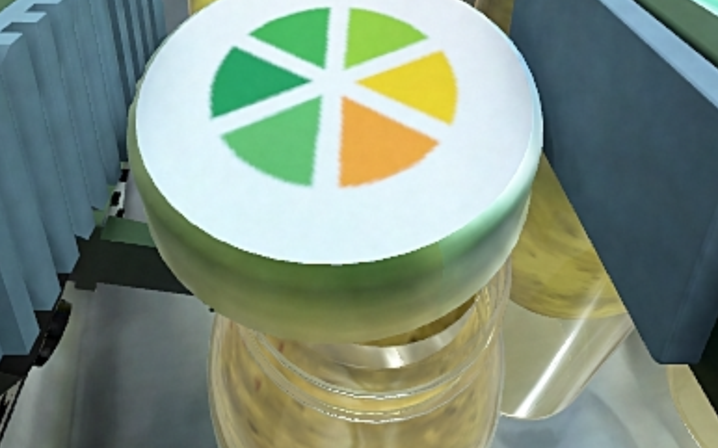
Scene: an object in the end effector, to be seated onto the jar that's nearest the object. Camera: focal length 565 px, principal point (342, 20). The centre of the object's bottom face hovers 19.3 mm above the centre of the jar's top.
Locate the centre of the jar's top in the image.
(374, 218)
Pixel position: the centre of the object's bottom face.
(336, 144)
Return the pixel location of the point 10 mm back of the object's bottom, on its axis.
(334, 95)
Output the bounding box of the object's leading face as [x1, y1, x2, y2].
[143, 25, 529, 346]
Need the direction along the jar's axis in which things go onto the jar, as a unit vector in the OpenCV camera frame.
[-0.06, 0.80, 0.60]
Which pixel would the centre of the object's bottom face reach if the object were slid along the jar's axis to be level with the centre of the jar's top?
(330, 224)
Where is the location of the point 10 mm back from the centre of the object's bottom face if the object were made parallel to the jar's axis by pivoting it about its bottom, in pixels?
(340, 93)
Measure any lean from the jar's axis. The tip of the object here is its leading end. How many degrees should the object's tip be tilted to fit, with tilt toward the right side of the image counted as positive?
-4°
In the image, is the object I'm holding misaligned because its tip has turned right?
Yes
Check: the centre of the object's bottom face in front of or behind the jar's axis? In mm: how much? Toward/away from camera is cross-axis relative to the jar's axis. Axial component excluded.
In front, 2.1 mm
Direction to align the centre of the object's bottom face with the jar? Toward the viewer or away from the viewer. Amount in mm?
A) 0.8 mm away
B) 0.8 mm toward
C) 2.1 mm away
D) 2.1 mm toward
C
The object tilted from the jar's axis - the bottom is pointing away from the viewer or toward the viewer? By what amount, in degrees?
Away, 3°
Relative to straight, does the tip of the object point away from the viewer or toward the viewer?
away
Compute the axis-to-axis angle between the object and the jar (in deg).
5°
